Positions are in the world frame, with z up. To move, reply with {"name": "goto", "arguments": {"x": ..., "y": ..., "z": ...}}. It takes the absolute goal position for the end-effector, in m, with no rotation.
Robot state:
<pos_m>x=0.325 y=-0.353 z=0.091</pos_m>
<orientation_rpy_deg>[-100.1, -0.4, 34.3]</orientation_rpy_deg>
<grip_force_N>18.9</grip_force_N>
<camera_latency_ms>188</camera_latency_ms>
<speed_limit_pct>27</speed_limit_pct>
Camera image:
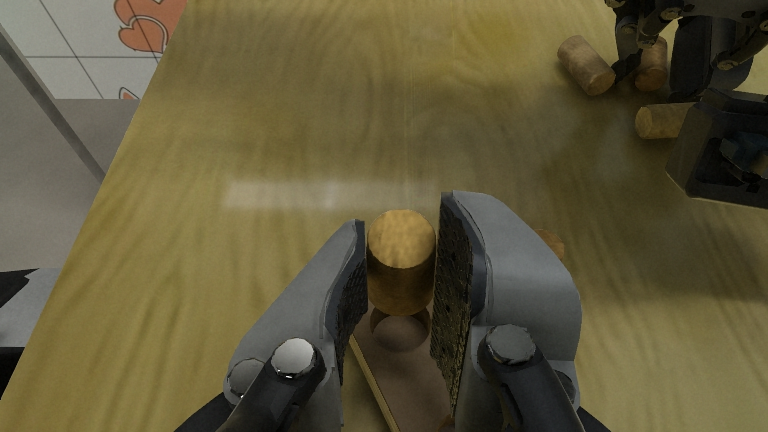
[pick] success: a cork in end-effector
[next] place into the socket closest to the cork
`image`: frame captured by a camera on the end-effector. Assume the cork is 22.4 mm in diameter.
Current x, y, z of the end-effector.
x=0.325 y=-0.353 z=0.091
